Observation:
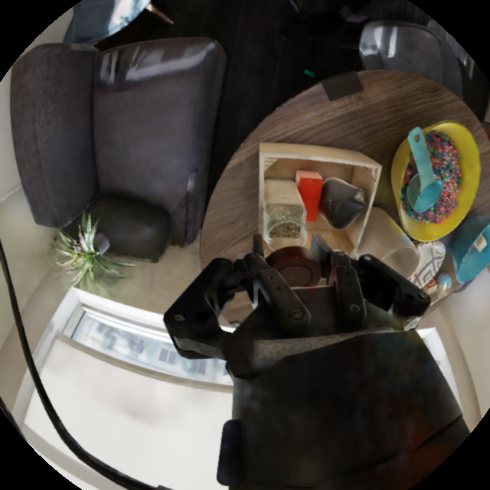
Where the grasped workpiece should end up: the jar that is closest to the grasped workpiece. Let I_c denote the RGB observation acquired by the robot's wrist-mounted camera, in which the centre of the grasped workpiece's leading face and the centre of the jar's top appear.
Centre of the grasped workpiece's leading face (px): (290, 267)
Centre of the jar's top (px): (286, 238)
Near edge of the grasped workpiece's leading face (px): (287, 246)
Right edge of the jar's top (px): (307, 235)
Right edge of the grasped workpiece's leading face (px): (318, 261)
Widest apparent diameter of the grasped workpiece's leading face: 57 px
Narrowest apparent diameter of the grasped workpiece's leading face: 38 px
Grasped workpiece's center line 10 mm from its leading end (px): (292, 277)
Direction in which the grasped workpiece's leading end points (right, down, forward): [0.02, -0.65, 0.76]
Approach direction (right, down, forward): [0.06, -0.62, 0.78]
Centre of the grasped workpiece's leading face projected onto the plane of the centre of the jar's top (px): (285, 238)

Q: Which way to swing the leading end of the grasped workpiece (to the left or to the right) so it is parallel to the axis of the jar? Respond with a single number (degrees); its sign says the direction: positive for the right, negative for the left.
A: 2
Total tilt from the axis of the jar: 3°
